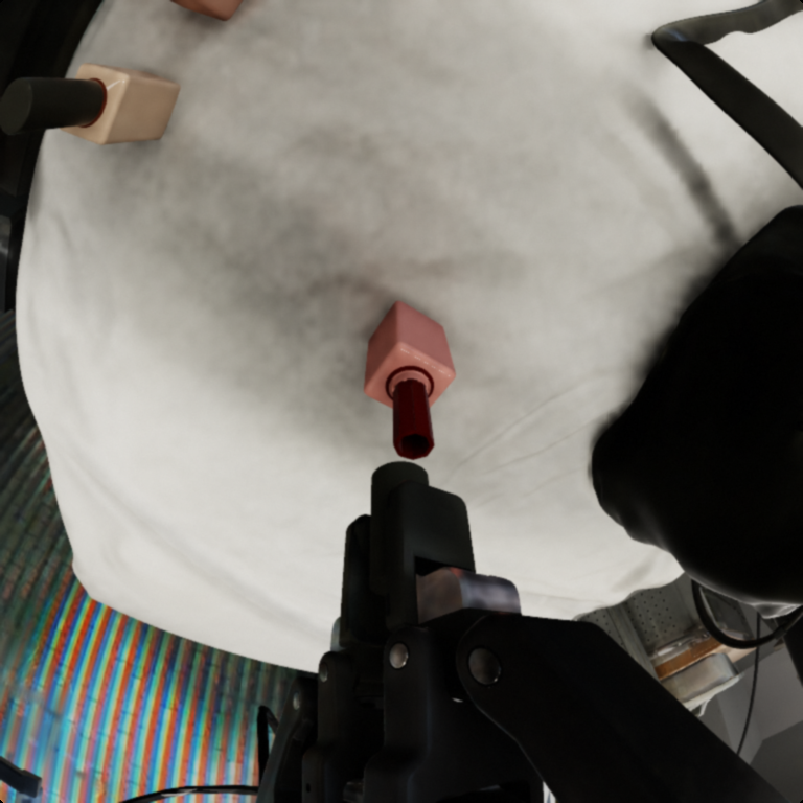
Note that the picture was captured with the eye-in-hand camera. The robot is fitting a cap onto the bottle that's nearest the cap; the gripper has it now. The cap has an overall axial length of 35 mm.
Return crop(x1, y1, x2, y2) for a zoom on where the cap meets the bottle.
crop(330, 410, 440, 520)
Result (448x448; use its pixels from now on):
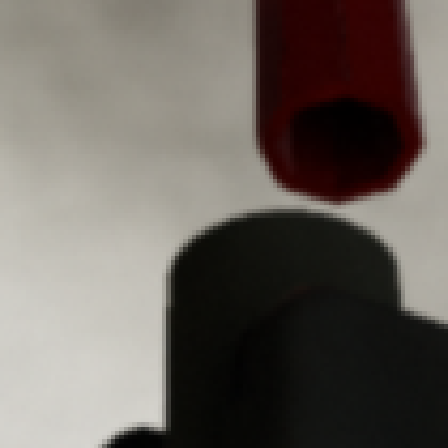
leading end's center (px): [283, 280]
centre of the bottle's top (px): [341, 145]
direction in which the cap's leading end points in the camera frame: [-0.03, -0.66, 0.75]
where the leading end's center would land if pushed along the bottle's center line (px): [280, 185]

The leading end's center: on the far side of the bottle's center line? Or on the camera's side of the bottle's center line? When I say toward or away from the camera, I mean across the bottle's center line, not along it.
far side

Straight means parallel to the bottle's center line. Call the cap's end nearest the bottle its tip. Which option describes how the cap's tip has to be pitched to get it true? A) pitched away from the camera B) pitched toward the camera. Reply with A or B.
A

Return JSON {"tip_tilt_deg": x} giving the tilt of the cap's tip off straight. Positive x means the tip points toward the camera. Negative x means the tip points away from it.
{"tip_tilt_deg": 5}
